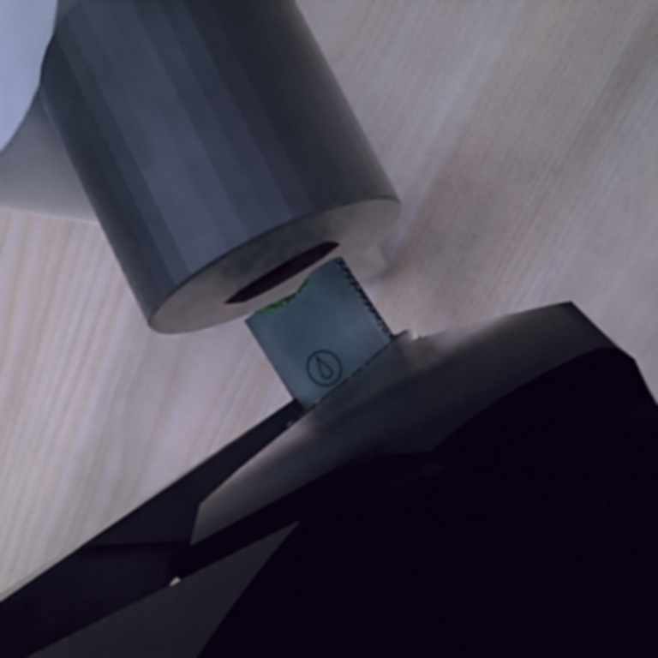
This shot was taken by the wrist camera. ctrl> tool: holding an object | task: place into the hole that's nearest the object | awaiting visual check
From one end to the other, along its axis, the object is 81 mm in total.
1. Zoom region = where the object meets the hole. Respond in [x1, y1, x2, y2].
[150, 180, 390, 420]
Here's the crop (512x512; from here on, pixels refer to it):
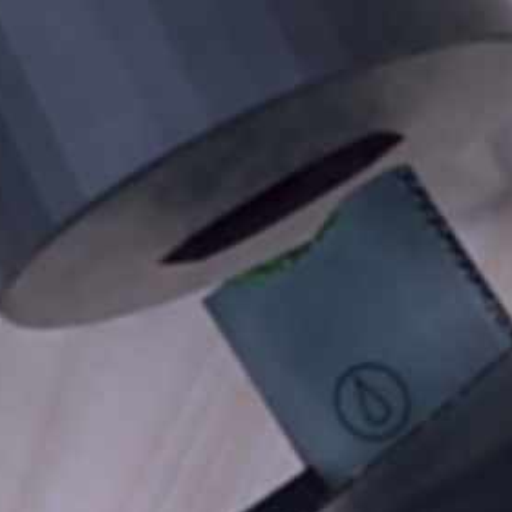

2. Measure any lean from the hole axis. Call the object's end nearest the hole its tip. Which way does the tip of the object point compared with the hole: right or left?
Left

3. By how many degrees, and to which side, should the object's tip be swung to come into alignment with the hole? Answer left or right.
6 degrees, right

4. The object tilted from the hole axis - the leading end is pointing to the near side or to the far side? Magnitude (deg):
4° to the near side

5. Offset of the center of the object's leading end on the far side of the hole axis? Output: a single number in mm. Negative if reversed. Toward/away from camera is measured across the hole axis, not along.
1.1
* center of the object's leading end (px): (305, 233)
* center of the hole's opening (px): (281, 201)
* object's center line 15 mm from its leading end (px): (388, 362)
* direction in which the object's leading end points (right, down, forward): [-0.54, -0.84, 0.01]
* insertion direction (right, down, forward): [-0.45, -0.89, 0.08]
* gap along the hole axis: 3.6 mm
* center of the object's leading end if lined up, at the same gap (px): (298, 234)
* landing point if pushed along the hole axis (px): (289, 200)
